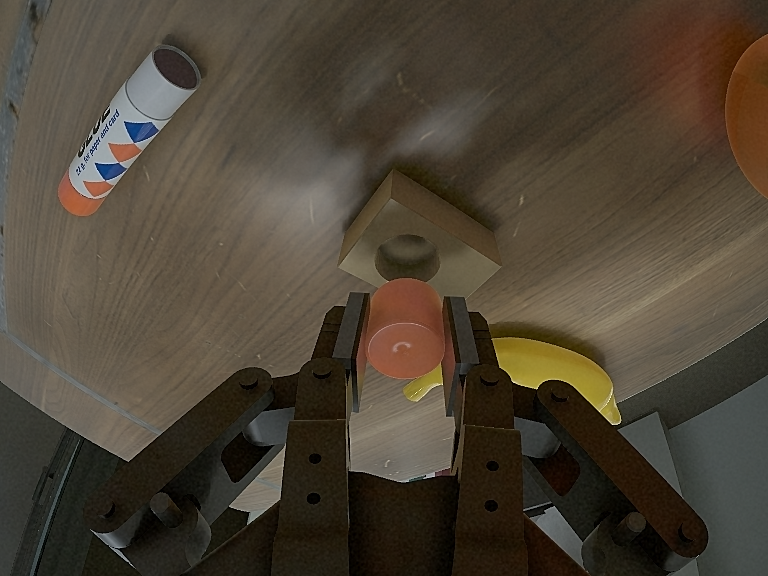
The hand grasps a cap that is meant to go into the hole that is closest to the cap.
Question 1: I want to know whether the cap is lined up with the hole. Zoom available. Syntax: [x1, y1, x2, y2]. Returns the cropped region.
[270, 170, 500, 400]
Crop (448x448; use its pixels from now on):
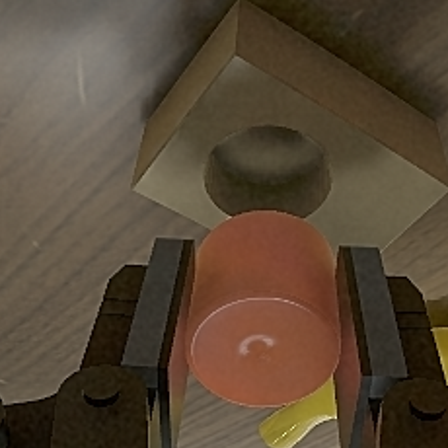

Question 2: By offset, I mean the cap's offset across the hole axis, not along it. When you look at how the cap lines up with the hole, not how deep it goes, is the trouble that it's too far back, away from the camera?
Yes

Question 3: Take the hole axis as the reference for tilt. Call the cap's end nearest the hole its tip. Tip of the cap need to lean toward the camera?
Yes

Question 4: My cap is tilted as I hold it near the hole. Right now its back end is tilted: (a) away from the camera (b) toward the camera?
b

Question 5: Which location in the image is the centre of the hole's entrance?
(267, 178)

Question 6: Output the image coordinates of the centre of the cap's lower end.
(265, 270)

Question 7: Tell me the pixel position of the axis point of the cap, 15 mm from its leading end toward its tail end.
(263, 318)

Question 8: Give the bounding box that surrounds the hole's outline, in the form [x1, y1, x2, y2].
[203, 125, 332, 226]

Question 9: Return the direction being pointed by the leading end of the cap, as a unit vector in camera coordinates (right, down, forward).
[0.07, -0.52, 0.85]

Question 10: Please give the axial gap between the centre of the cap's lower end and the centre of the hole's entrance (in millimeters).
25.9

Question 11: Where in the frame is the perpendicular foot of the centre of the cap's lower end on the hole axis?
(265, 263)

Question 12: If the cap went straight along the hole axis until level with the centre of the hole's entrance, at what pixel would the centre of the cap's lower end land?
(267, 185)
